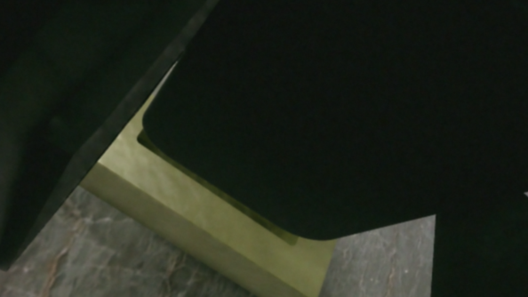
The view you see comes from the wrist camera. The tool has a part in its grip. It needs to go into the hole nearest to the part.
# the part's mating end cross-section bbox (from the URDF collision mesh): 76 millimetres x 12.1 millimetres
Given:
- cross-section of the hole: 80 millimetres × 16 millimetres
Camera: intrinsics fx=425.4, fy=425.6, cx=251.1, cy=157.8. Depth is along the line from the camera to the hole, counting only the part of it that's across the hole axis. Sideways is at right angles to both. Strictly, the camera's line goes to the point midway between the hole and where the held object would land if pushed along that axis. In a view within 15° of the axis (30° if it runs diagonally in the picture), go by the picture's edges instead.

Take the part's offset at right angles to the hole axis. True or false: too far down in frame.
True

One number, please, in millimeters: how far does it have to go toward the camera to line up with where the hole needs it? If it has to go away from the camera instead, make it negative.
-11 mm

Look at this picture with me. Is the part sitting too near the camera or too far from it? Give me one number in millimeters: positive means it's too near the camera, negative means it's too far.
+11 mm

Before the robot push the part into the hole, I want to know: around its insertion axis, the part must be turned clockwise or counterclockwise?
Clockwise

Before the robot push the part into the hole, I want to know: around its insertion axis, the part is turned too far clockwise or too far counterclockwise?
Too far counterclockwise

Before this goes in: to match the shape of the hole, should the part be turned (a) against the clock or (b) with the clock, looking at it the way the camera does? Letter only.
b
